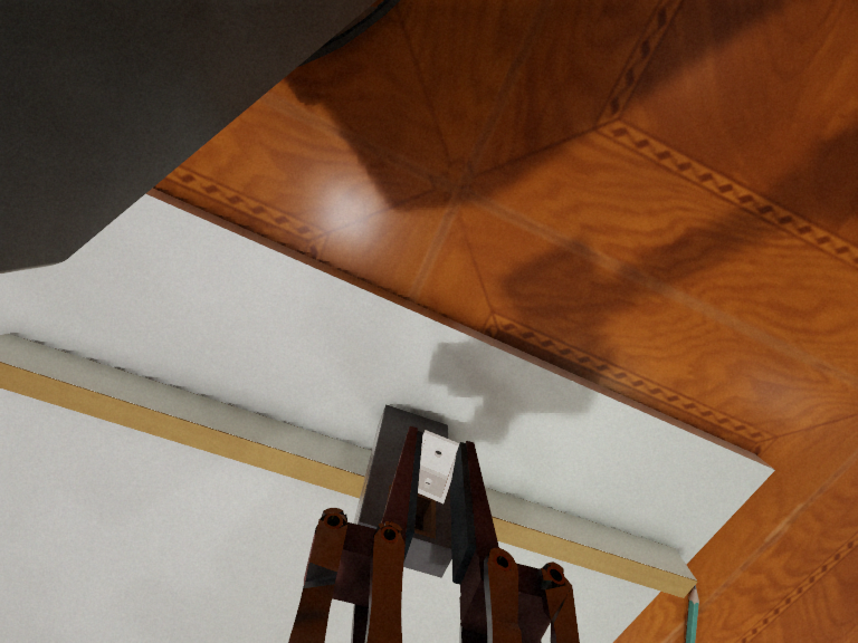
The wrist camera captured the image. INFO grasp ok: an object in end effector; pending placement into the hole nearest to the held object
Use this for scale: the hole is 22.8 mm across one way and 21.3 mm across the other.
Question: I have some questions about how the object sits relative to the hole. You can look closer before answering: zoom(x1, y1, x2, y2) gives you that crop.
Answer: zoom(350, 420, 480, 550)
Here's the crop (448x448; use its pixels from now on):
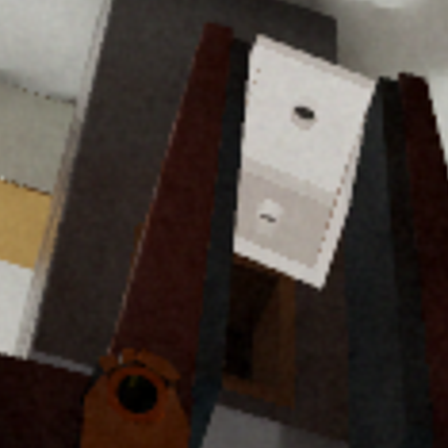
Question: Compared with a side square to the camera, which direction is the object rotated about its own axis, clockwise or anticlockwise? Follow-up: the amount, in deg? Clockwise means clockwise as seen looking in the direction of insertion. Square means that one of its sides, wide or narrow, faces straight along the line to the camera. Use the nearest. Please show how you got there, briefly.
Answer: Across its leading end, its midline runs from [204, 187] to [334, 242]
Square to the camera, that would run from [204, 188] to [334, 241]
So it's rolled about 1° clockwise
=> 1° clockwise
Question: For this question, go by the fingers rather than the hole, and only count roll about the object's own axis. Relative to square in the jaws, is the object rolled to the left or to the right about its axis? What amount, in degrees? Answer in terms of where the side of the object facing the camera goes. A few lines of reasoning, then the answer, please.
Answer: Across its leading end, its midline runs from [204, 187] to [334, 242]
Square in the fingers, that would run from [201, 197] to [335, 232]
So it's rolled about 12° to the left
=> 12° left
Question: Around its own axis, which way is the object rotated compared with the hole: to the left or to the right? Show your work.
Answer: Across its leading end, its midline runs from [204, 187] to [334, 242]
Matched to the hole, that would run from [201, 199] to [335, 230]
So it's rolled about 14° to the left
=> left
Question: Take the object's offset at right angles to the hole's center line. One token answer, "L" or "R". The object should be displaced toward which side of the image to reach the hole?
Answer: L
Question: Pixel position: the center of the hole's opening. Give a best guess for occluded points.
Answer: [212, 309]
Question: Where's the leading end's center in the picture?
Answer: [268, 214]
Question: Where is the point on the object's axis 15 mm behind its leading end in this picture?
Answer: [296, 134]
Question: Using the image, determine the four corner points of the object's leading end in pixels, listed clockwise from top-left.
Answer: [222, 149], [346, 200], [321, 288], [185, 230]
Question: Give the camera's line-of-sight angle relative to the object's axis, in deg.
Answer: 50
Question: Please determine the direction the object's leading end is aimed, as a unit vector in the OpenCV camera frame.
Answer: [-0.27, 0.92, 0.29]
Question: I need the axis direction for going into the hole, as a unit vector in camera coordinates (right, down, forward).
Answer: [-0.35, 0.89, 0.30]
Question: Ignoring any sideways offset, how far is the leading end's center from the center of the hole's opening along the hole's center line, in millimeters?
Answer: 20.9 mm
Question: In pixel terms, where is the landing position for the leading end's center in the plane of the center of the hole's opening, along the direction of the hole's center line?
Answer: [221, 315]
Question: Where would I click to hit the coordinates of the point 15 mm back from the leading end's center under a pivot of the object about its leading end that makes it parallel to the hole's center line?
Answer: [304, 138]
